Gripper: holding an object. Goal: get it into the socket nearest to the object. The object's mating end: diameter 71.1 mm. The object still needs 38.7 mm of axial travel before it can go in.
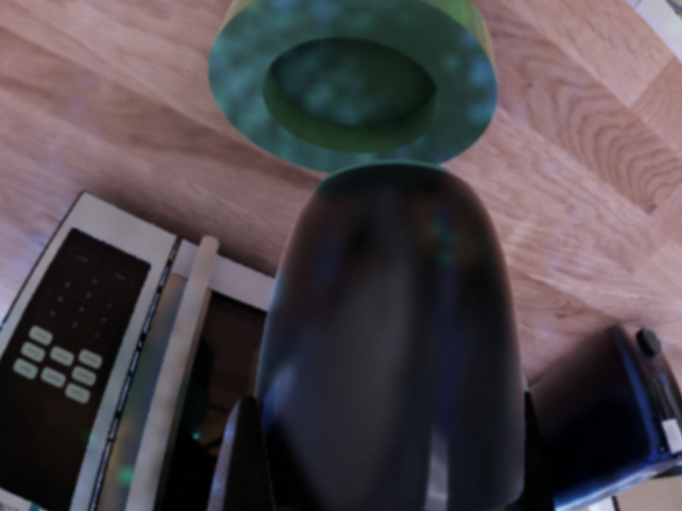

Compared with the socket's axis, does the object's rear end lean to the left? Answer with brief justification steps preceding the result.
Leading end at (394, 197)
50 mm back along its center line: (391, 336)
If it were straight, that would be at (383, 334)
The difference has a component of 8.6 px to the right
At about 3.09 px/mm, that's 8.6 / 3.09 = 2.8 mm
Its rear end leans asin(2.8 / 50) = 3° that way, so its leading end points to the left
Final answer: No
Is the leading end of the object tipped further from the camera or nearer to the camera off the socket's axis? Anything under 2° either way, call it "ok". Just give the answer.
Nearer
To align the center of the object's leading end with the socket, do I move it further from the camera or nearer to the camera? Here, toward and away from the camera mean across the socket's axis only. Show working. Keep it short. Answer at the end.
Leading end at (394, 197), socket at (349, 103)
Gap along the axis ≈ 38.7 mm
Pushed straight in, it lands at (400, 114)
Its miss has a component of 5.5 px further from the camera
Scale that way ≈ 1.55 px/mm
Offset = 5.5 / 1.55 = 3.5 mm
Final answer: Nearer
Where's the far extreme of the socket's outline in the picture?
(348, 152)
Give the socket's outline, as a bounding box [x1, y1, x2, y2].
[262, 37, 439, 153]
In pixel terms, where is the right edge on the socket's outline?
(438, 113)
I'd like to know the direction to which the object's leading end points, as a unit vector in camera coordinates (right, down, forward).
[0.06, -0.89, 0.46]
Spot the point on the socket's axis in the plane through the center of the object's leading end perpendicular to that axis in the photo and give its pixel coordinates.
(338, 187)
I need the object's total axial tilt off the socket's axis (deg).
4°
